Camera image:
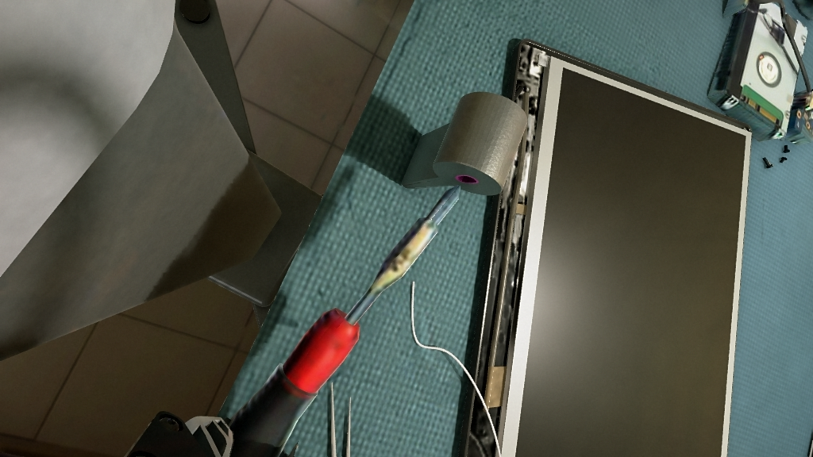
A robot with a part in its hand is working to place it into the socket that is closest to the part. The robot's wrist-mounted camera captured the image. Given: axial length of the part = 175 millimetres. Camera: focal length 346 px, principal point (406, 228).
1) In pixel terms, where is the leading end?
(458, 185)
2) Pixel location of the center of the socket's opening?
(466, 179)
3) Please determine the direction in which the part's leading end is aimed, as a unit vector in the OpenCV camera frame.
[0.59, -0.80, 0.07]
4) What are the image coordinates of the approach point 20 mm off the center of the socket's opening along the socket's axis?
(449, 223)
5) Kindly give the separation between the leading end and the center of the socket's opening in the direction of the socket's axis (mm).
2 mm
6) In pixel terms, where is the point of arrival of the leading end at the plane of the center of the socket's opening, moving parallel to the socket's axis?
(460, 180)
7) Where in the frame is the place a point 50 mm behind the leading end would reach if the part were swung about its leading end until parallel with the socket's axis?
(415, 295)
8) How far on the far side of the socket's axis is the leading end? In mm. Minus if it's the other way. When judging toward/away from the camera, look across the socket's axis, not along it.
3
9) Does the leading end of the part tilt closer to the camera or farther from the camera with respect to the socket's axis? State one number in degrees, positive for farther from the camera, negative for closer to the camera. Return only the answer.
-2.8
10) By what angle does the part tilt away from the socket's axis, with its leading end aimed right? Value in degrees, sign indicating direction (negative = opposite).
14.5
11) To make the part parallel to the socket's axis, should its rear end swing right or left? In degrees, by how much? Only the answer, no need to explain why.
right, 14.5°
